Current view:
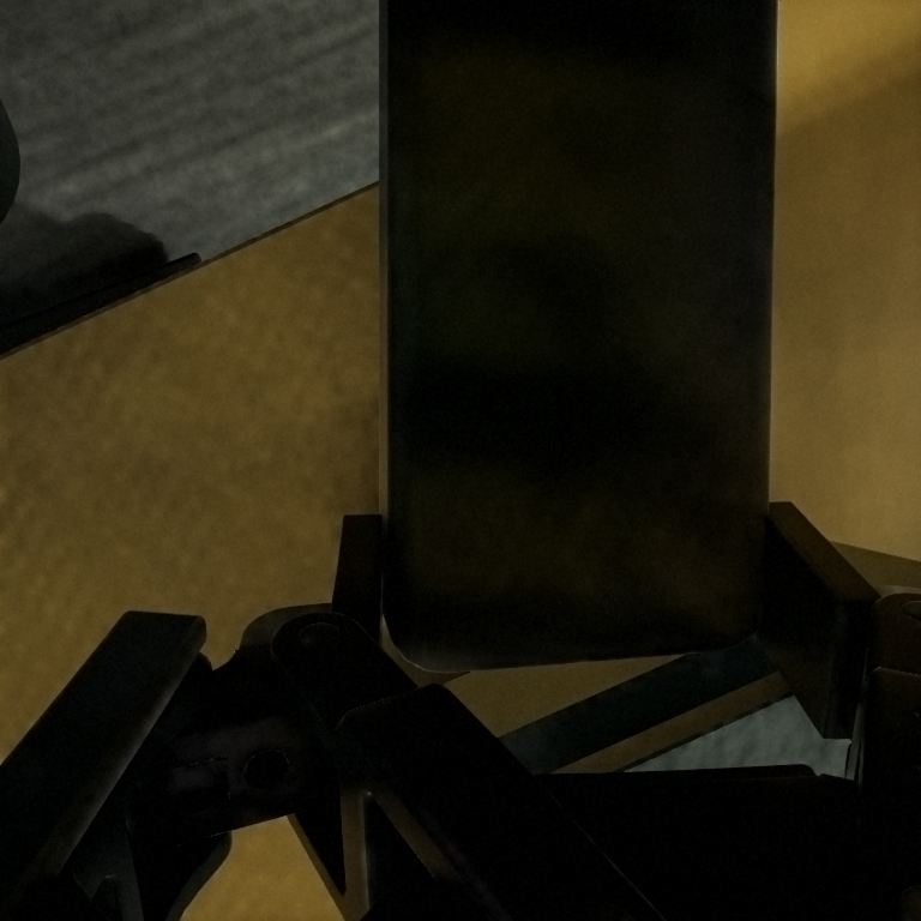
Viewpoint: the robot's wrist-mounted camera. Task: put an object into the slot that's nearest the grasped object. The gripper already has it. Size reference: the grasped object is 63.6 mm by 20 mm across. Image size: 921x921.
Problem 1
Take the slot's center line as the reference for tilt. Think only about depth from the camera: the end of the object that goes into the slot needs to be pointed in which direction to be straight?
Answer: Toward the camera

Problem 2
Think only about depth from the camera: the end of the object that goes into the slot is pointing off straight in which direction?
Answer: Away from the camera

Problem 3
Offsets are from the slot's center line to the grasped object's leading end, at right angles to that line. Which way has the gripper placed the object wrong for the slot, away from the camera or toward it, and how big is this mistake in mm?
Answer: Toward the camera, 5.6 mm.

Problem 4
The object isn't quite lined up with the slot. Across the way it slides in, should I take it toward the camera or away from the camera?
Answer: away

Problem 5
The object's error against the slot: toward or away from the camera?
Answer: Toward

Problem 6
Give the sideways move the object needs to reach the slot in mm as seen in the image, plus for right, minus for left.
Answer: +8.9 mm

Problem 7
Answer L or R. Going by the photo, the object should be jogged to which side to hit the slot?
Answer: R

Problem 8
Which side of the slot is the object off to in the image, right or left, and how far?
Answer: Left, 8.9 mm

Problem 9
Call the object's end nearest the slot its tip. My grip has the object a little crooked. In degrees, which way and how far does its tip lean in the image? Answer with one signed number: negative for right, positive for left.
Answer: 20°
